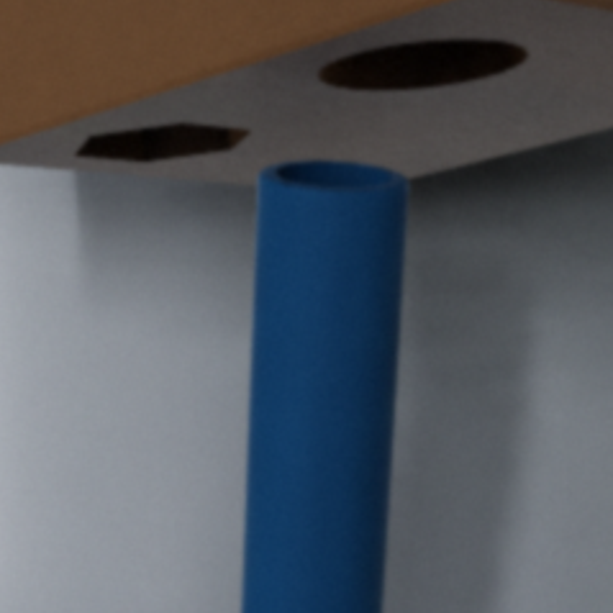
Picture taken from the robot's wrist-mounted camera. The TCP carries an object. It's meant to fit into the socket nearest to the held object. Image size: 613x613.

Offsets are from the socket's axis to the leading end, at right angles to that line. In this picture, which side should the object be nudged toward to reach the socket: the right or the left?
It should be nudged toward the right.
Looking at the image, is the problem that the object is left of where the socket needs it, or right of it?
It's left of it.
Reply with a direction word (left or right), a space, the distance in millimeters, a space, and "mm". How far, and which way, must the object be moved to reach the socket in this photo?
right 8.0 mm
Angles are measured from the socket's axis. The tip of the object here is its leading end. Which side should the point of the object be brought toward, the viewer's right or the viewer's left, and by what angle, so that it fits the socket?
The viewer's left, 8.6°
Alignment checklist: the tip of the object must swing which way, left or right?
left
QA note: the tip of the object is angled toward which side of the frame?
Right
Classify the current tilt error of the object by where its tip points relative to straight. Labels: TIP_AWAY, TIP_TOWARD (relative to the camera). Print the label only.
TIP_TOWARD
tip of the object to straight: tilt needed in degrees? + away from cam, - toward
+21.7°
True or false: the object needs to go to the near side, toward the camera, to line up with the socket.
True
